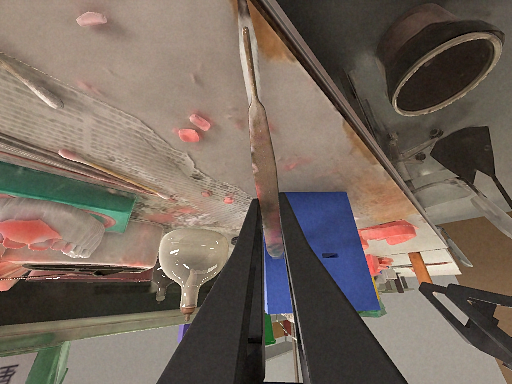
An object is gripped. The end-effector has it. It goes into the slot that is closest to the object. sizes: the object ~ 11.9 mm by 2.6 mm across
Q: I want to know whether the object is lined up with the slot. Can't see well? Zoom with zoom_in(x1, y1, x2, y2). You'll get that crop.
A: zoom_in(230, 200, 330, 300)
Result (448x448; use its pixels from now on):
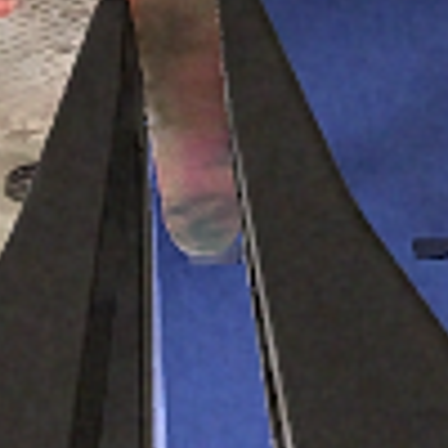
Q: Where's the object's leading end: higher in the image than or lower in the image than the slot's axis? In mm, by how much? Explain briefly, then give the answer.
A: Leading end at (207, 250), slot at (225, 254)
Gap along the axis ≈ 4.5 mm
Pushed straight in, it lands at (204, 254)
Its miss has a component of 0.8 px down in the image
Scale that way ≈ 6.19 px/mm
Offset = 0.8 / 6.19 = 0.1 mm
So: lower, 0.1 mm
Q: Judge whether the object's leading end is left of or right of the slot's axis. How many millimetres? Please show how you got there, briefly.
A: Leading end at (207, 250), slot at (225, 254)
Gap along the axis ≈ 4.5 mm
Pushed straight in, it lands at (204, 254)
Its miss has a component of 21.2 px left
Scale that way ≈ 5.86 px/mm
Offset = 21.2 / 5.86 = 3.6 mm
So: left, 3.6 mm
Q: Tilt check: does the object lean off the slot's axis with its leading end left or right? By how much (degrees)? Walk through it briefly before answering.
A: Leading end at (207, 250)
50 mm back along its center line: (181, 53)
If it were straight, that would be at (267, 180)
The difference has a component of 73.0 px left
At about 8.49 px/mm, that's 73.0 / 8.49 = 8.6 mm
Its tail end leans asin(8.6 / 50) = 10° that way, so its leading end points right
So: right, 10°
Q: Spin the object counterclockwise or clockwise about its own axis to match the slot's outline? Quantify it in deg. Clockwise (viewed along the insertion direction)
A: counterclockwise, 1°
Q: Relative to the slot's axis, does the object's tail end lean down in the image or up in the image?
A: up
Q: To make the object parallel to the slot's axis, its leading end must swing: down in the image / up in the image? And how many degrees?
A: up, 19°
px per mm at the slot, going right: 5.9
